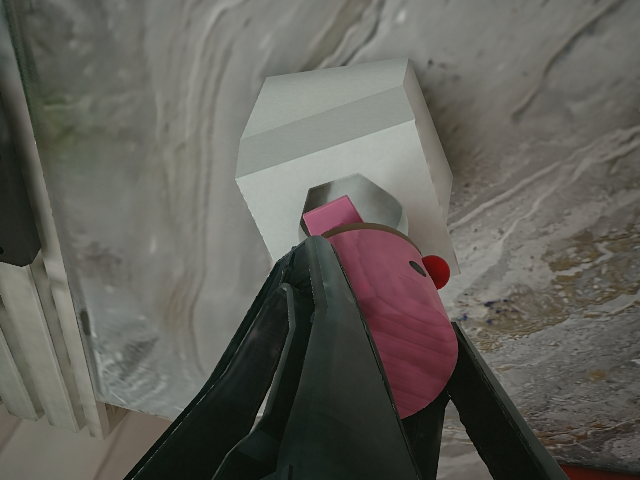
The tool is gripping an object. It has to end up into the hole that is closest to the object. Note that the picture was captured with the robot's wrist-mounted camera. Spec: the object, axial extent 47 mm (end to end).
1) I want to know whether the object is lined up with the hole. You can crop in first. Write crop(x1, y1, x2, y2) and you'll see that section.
crop(260, 140, 490, 370)
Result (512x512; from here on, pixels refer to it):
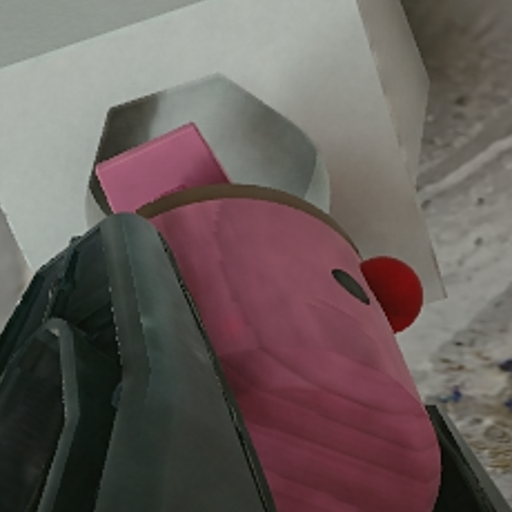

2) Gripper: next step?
Swing the object's tail end 4 degrees to the left, pivoting on its leading end. Move the object 1.9 mm to the right. Then guide it straight in.

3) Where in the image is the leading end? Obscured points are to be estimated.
x=195, y=237

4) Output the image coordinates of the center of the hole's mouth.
x=207, y=204

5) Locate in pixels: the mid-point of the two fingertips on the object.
x=253, y=359

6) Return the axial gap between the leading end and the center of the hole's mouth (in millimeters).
7.0

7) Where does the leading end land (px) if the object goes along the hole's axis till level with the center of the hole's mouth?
x=191, y=204
